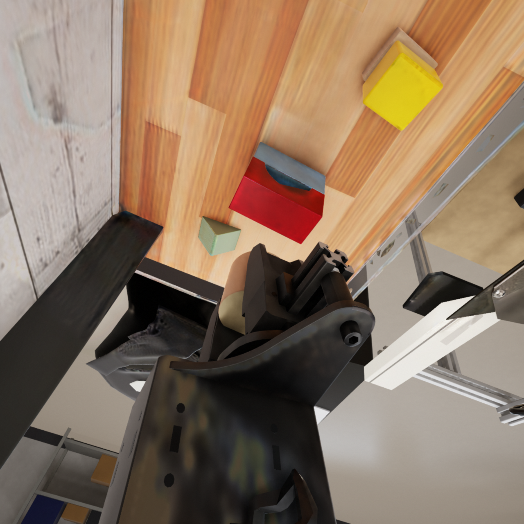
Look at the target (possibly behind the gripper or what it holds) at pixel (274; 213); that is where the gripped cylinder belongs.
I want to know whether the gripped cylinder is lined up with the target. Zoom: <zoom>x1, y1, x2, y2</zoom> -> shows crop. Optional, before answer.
<zoom>140, 40, 420, 320</zoom>
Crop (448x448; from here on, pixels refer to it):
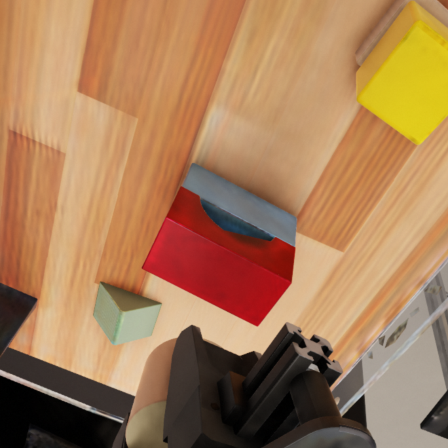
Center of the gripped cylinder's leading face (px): x=191, y=375
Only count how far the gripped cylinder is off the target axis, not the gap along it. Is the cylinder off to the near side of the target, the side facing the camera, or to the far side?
near
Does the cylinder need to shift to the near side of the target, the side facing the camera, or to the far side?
far
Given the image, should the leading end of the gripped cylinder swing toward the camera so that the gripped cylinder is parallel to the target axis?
Yes
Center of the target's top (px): x=214, y=276
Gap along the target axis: 75.2 mm
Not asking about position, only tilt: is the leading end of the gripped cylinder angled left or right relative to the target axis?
Left
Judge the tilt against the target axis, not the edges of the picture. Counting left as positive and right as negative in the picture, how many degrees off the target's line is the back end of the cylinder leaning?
-3.0°
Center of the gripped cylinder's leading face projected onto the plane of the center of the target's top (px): x=225, y=246
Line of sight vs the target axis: 35.7°
